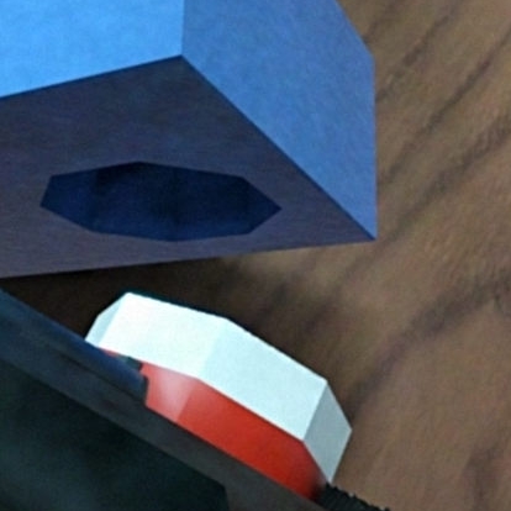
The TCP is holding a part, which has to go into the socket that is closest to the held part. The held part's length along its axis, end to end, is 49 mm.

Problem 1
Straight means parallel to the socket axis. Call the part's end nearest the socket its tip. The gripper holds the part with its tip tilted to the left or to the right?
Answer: The tip is tilted to the right.
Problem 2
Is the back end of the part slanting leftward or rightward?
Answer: It slants leftward.
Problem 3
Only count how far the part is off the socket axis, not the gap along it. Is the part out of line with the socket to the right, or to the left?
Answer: right
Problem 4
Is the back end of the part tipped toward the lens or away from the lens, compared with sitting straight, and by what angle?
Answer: Toward the lens, 10°
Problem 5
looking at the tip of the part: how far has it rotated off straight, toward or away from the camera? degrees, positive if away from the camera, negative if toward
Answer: +10°
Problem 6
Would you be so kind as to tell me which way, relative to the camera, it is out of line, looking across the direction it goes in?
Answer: Toward the camera
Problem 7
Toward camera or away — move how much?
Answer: 12.9 mm away from the camera.
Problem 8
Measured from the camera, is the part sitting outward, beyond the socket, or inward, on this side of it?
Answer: Inward
